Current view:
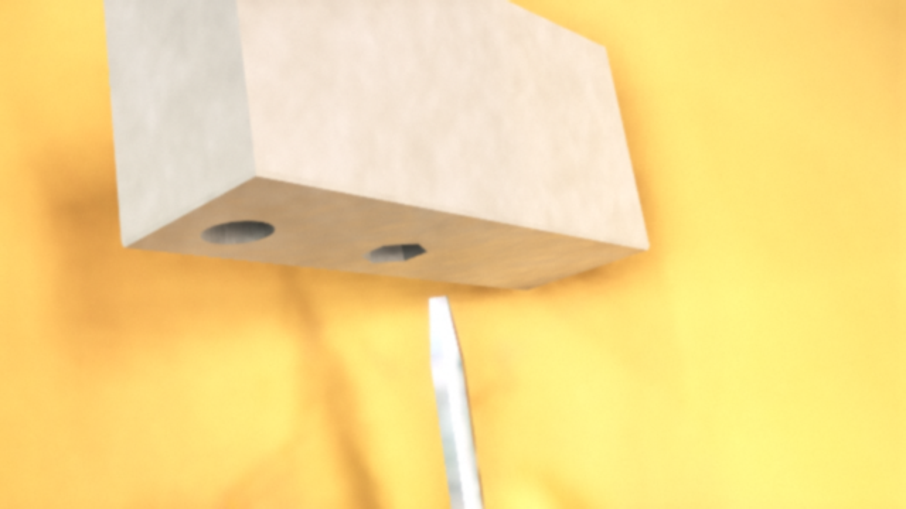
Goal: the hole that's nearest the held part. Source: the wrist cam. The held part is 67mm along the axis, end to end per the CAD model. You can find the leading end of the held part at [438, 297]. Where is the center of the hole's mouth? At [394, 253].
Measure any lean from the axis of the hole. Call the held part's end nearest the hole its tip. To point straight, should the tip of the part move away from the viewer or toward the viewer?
away

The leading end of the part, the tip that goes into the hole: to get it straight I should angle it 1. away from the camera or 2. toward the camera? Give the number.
1

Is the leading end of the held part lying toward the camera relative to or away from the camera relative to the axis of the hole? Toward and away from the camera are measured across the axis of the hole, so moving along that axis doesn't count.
away

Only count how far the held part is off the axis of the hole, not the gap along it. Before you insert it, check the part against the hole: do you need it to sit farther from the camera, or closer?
Closer
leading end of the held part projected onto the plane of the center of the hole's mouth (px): [431, 252]
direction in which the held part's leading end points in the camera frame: [-0.14, -0.99, 0.05]
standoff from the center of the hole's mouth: 5.8 mm
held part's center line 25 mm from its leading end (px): [467, 499]
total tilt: 11.9°
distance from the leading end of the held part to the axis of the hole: 5.0 mm
